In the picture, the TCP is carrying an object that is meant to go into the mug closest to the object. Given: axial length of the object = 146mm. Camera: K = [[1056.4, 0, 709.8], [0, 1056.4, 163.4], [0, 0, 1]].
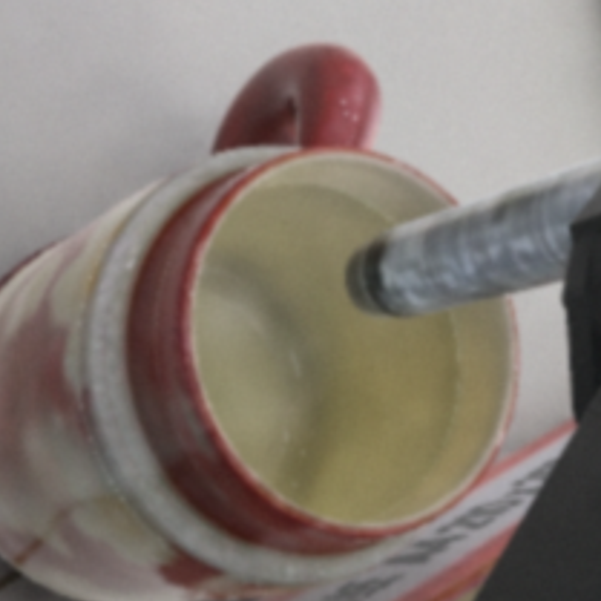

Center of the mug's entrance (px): [374, 331]
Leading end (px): [376, 280]
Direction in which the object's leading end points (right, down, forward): [-0.74, 0.23, 0.63]
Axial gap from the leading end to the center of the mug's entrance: 4.2 mm
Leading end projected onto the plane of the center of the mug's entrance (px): [363, 286]

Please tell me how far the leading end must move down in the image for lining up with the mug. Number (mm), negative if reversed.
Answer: +9.3

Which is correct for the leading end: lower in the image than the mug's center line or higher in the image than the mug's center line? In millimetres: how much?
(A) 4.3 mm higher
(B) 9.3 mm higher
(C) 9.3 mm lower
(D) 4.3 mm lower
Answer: B

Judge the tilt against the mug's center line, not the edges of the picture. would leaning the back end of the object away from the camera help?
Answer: yes

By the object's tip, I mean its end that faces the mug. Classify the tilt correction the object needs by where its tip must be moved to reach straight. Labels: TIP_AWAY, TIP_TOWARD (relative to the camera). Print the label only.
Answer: TIP_TOWARD

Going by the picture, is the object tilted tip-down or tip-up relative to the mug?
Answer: tip-up
